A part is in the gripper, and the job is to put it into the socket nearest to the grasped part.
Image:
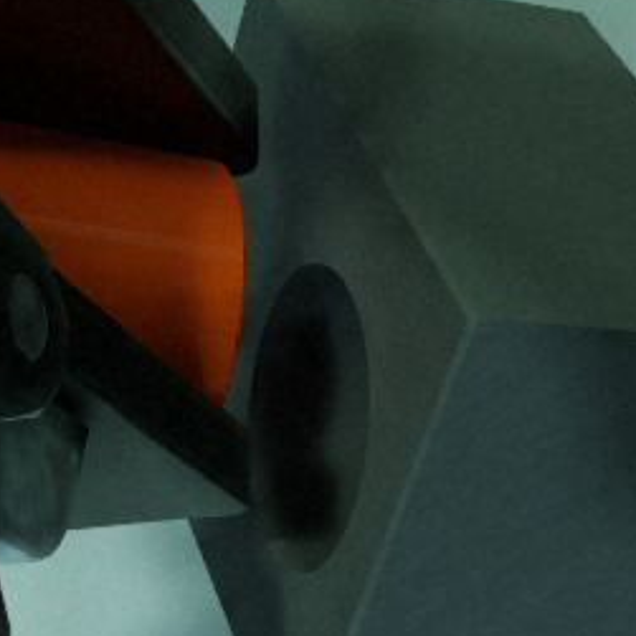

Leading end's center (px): (191, 323)
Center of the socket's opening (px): (304, 419)
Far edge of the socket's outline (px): (248, 413)
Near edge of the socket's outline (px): (368, 427)
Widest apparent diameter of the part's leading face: 324 px
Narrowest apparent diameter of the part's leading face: 94 px
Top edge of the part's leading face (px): (212, 161)
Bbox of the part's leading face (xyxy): [143, 160, 246, 482]
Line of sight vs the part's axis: 73°
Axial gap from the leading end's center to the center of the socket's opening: 13.5 mm
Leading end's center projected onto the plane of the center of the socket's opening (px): (336, 335)
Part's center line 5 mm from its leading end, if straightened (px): (135, 319)
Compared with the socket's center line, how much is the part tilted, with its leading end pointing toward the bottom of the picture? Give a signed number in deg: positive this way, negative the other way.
4
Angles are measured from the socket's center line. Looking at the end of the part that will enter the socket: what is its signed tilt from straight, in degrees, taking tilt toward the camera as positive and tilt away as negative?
3°
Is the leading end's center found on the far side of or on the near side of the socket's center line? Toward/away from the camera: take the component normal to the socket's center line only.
Near side
